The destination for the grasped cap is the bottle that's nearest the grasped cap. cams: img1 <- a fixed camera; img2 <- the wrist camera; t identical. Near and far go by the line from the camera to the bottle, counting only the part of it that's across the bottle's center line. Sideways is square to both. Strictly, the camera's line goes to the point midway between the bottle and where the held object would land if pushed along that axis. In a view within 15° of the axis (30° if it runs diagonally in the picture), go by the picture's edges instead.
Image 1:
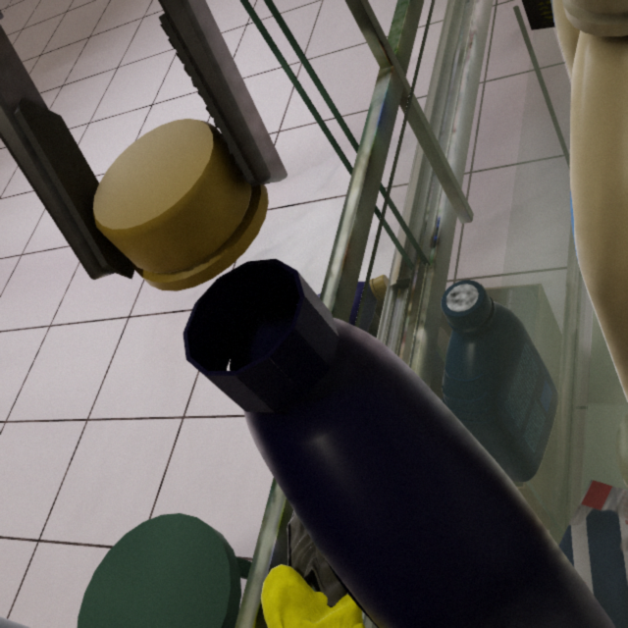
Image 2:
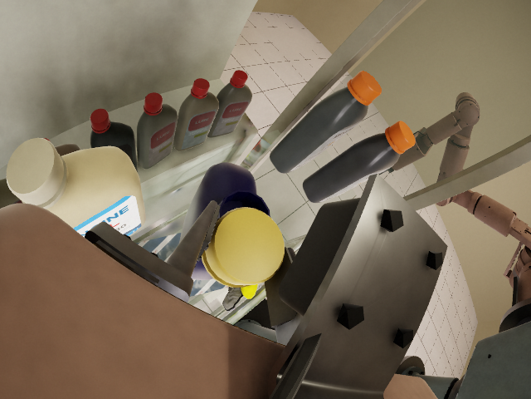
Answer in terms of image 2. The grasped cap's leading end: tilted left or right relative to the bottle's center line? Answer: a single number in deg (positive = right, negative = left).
0
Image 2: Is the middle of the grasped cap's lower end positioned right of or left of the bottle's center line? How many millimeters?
left, 10 mm
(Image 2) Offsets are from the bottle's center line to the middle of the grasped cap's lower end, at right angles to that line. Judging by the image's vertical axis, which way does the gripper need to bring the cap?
Up
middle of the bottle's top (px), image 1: (241, 314)
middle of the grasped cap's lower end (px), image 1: (201, 228)
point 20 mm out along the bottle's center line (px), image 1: (201, 273)
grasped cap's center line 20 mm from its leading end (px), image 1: (162, 183)
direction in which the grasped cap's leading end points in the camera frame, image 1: [0.46, 0.55, 0.70]
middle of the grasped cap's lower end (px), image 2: (236, 251)
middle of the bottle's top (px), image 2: (245, 215)
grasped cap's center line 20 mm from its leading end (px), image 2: (248, 245)
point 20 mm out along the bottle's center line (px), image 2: (257, 207)
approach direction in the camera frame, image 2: [-0.43, 0.33, 0.84]
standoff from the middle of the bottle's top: 11 mm
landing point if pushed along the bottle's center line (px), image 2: (231, 253)
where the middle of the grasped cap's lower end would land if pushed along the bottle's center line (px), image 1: (222, 250)
